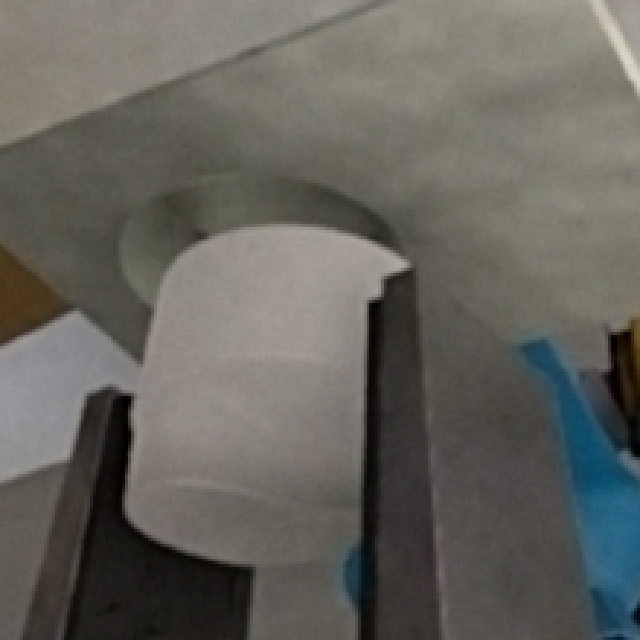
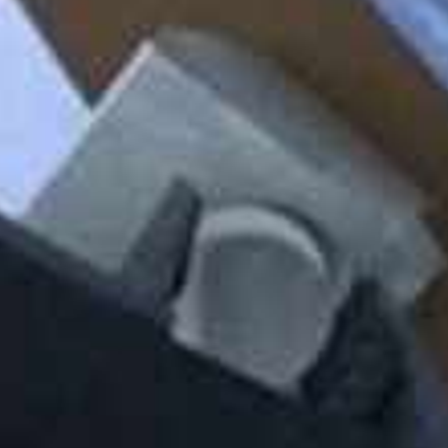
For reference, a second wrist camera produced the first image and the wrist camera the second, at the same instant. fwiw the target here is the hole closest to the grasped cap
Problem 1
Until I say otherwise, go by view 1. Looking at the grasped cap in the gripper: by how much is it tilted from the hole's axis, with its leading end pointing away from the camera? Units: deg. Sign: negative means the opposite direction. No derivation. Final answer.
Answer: 0.7
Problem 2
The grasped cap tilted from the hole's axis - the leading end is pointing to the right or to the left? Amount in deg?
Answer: left, 0.1 deg
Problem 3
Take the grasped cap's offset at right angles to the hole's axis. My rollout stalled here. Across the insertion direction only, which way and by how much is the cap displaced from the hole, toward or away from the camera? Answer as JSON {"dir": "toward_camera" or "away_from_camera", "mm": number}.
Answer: {"dir": "toward_camera", "mm": 2.8}
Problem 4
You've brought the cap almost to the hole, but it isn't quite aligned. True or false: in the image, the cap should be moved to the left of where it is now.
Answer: True
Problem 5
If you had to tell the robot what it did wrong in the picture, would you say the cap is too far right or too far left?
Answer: I'd say it's too far right.
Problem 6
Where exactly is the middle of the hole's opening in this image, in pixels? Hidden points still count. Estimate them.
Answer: (264, 270)
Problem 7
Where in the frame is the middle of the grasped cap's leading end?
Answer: (298, 314)
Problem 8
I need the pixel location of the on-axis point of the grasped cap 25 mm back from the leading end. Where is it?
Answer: (278, 531)
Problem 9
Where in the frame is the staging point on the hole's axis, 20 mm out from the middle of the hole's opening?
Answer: (245, 422)
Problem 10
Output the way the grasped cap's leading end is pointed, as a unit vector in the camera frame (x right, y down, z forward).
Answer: [0.12, -0.69, 0.71]
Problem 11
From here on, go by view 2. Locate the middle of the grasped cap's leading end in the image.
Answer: (244, 283)
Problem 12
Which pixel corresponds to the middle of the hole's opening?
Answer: (264, 285)
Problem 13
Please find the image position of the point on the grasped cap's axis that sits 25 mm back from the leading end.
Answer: (243, 334)
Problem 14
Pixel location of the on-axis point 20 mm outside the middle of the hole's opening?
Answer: (267, 323)
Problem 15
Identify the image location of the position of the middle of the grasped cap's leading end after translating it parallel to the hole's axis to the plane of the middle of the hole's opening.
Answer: (244, 270)
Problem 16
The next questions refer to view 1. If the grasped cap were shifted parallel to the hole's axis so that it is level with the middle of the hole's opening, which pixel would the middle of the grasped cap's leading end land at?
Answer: (303, 260)
